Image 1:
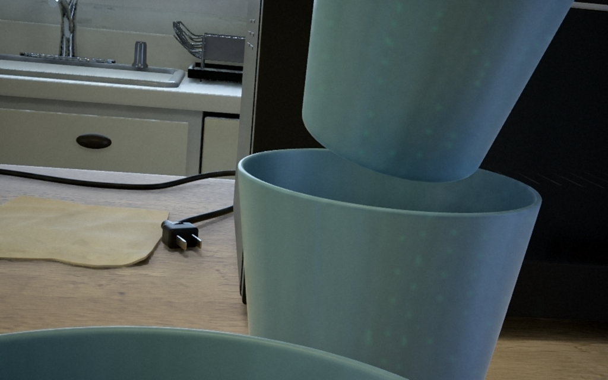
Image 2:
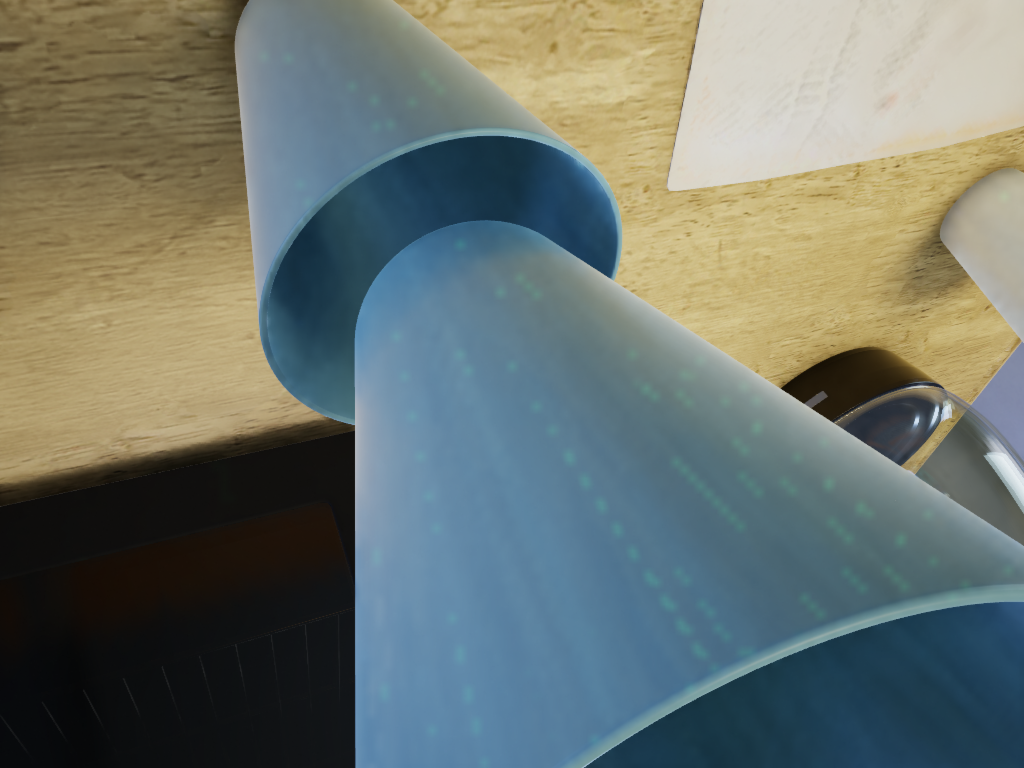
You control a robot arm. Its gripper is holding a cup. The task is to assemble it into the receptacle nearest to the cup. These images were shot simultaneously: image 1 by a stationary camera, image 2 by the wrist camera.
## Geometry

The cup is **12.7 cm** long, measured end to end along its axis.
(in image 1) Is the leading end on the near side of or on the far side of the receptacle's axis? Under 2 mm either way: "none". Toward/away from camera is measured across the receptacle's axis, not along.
none

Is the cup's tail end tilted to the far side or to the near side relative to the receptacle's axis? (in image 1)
Near side

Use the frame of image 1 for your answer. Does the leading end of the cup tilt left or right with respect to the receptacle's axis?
Left

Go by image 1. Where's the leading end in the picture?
[388, 141]

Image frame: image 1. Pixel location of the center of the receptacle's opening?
[387, 175]

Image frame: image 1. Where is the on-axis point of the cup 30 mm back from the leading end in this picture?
[420, 43]

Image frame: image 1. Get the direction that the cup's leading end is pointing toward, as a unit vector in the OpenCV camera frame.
[-0.24, 0.87, 0.44]

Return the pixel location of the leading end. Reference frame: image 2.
[472, 328]

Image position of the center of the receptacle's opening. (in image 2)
[453, 300]

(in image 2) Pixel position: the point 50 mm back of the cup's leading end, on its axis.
[544, 460]

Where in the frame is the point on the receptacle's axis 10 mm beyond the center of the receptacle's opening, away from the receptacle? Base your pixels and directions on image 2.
[468, 329]

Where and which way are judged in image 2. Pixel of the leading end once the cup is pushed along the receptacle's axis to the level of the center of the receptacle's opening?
[456, 300]

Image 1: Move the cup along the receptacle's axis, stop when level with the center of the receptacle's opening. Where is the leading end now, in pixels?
[384, 175]
